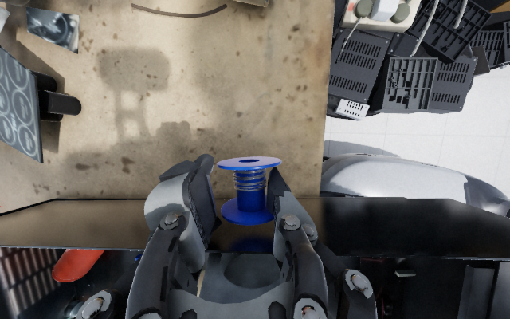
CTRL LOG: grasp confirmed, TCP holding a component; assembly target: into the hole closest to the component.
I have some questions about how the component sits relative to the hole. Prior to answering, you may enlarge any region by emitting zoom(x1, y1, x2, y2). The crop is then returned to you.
zoom(160, 99, 380, 319)
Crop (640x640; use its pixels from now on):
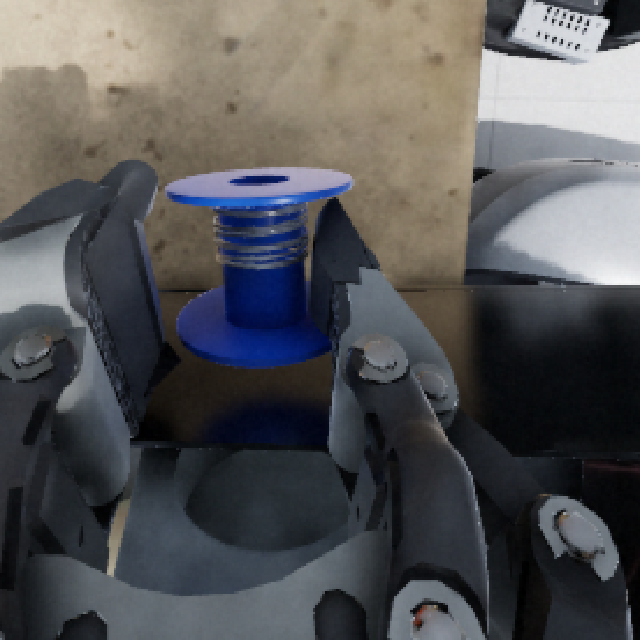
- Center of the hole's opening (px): (273, 456)
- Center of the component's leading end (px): (266, 317)
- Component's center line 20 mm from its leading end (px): (262, 246)
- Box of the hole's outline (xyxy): [174, 396, 371, 551]
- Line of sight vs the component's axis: 64°
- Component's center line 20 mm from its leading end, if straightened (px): (262, 246)
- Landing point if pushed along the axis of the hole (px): (272, 432)
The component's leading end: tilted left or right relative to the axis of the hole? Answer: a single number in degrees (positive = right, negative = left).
0
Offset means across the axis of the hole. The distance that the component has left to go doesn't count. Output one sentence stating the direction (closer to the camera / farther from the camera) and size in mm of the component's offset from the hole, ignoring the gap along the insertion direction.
The component is 9.1 mm farther from the camera.
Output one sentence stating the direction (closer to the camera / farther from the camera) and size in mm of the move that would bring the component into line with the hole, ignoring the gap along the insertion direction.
Move it 9.1 mm closer to the camera.
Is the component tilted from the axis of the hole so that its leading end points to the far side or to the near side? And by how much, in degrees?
1° to the far side
